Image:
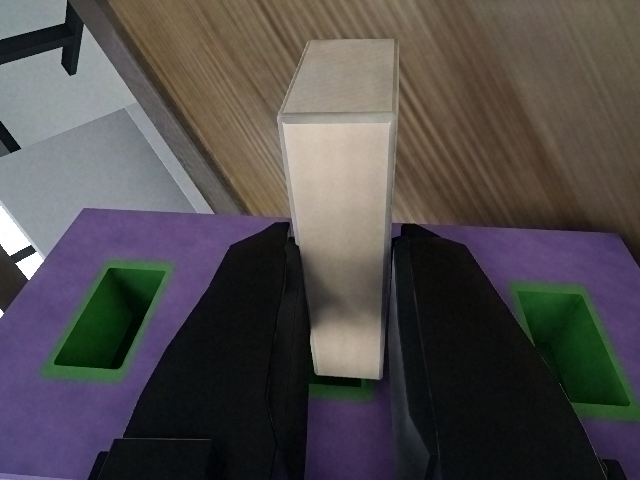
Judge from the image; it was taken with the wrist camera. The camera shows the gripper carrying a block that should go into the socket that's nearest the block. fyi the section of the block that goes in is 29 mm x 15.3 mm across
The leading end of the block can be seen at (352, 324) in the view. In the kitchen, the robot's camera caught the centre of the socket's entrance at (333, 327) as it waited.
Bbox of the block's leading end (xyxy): [313, 278, 385, 382]
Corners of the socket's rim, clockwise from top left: (306, 278), (367, 282), (367, 387), (292, 382)
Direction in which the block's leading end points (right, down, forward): [0.07, 0.74, 0.67]
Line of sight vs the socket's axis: 34.9°
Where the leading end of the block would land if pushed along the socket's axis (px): (352, 327)
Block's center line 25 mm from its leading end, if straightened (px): (358, 251)

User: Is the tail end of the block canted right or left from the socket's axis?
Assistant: Left

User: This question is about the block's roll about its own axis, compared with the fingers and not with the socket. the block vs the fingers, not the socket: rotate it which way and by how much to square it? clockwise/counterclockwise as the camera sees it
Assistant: counterclockwise, 4.7°

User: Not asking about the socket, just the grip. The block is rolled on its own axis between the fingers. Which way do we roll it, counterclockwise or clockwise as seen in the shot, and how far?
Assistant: Counterclockwise, 4.7°

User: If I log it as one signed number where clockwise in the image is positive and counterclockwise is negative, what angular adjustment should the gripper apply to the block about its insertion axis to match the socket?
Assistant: -2.5°

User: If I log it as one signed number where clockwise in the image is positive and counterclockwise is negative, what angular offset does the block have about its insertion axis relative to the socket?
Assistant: 2.5°

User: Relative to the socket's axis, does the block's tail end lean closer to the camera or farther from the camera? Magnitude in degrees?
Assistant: 1.3° farther

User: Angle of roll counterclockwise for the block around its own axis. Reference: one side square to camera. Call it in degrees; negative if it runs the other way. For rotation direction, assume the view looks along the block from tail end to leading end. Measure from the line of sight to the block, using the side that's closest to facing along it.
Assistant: -5.2
